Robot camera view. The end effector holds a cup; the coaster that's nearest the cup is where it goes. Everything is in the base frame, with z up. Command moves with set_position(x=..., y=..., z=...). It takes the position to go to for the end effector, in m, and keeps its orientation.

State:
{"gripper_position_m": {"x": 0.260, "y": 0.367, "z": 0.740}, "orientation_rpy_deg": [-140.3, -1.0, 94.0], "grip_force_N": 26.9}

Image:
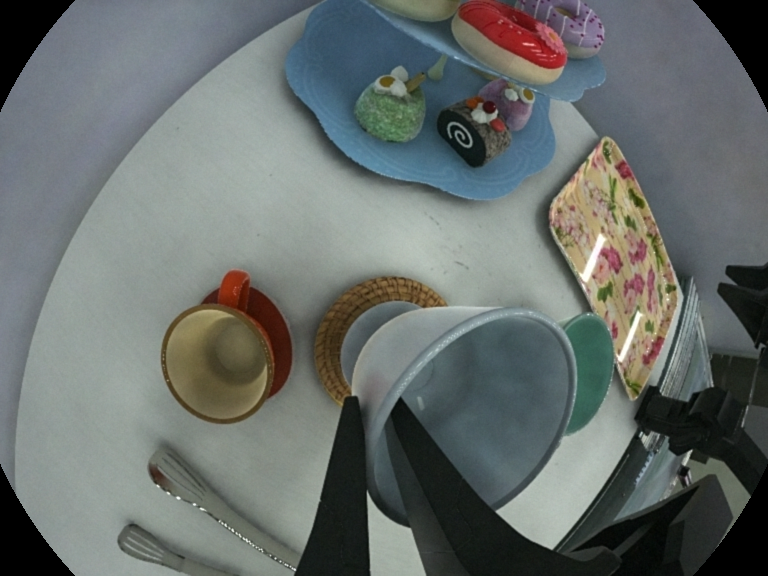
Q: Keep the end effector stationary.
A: set_position(x=0.260, y=0.367, z=0.740)
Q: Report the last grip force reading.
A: 26.9 N
